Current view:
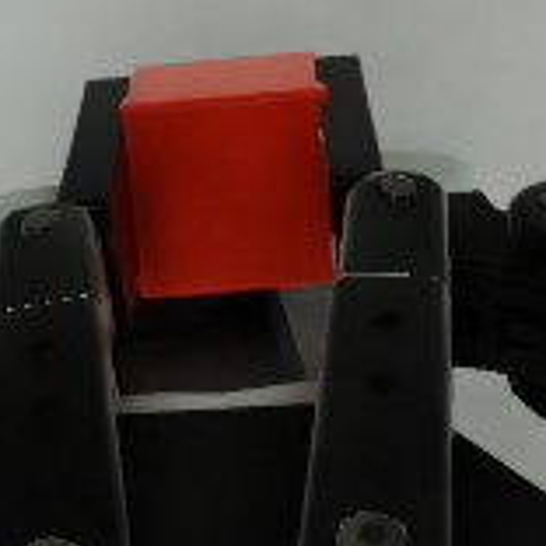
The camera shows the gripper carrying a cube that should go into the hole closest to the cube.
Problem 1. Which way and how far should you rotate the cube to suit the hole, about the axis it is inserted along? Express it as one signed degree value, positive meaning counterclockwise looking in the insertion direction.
+10°
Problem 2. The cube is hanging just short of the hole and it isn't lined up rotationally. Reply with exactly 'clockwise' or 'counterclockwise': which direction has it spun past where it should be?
clockwise
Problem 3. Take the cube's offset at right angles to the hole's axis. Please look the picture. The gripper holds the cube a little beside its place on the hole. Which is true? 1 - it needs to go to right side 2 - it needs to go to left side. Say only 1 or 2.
2
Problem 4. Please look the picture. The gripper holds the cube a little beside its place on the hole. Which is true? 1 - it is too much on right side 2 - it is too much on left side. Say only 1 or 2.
1
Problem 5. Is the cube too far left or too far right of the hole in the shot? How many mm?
Right, 11.3 mm
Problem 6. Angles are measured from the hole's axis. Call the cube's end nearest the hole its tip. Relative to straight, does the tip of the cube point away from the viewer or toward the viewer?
toward
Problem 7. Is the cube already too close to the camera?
Yes
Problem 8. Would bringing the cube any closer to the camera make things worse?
Yes
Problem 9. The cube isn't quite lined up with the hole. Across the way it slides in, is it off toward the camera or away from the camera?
toward
